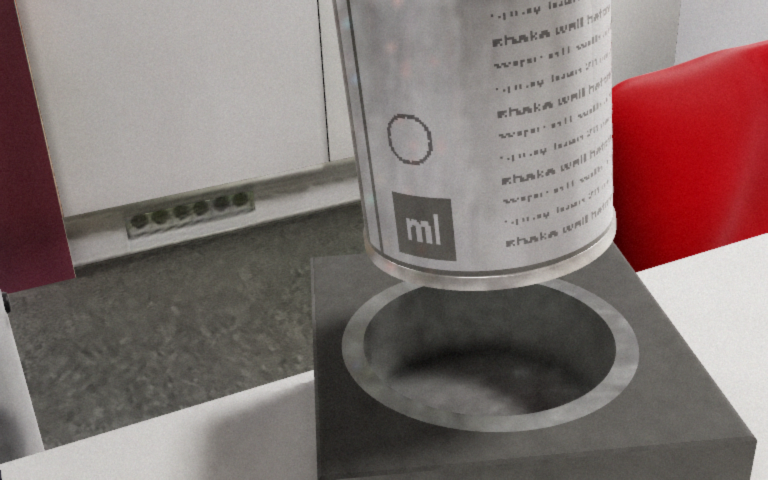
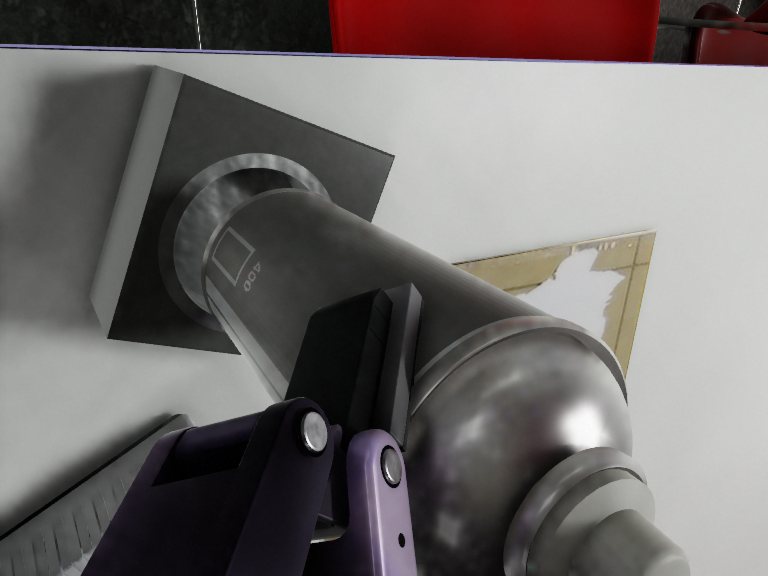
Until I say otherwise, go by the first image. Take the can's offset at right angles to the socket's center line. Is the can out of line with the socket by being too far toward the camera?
No
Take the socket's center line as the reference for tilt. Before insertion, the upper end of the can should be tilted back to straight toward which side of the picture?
Right
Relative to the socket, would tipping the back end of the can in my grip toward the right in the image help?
Yes
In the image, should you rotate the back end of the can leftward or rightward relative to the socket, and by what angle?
Rightward, 5°
